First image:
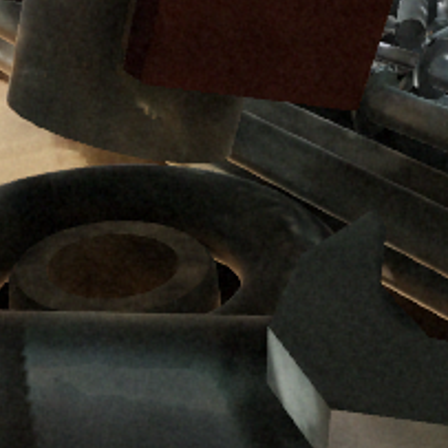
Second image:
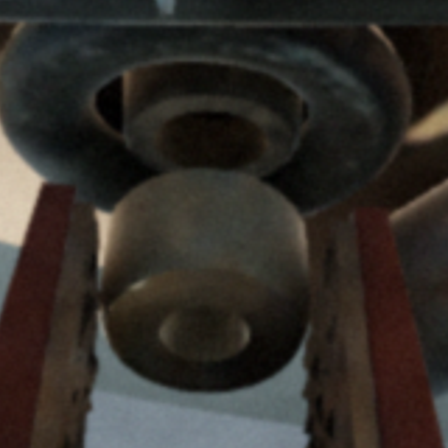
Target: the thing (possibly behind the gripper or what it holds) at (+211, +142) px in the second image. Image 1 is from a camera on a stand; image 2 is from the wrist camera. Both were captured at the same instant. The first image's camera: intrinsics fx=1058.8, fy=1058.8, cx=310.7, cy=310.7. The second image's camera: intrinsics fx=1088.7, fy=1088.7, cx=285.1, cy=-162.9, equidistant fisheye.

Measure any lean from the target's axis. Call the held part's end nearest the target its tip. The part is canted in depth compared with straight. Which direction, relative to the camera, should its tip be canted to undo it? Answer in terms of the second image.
Toward the camera
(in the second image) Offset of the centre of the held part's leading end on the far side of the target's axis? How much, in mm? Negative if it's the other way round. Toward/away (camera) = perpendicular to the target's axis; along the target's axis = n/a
-2.3
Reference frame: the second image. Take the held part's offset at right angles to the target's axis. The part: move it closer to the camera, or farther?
Farther
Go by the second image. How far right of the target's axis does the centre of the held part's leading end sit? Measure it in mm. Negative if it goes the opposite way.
-0.2
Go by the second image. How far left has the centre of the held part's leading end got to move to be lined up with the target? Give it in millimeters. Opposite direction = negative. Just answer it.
-0.2
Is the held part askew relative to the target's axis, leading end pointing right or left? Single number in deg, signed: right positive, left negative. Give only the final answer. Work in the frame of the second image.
-1
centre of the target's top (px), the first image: x=113, y=264
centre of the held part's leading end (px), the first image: x=121, y=124
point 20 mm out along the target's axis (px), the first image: x=97, y=84
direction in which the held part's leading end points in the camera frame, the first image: [-0.27, 0.90, 0.35]
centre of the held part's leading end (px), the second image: x=206, y=242
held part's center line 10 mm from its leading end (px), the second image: x=204, y=306
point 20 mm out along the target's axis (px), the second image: x=206, y=288
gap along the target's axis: 15.3 mm
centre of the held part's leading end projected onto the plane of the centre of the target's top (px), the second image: x=210, y=132
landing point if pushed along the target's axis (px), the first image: x=131, y=257
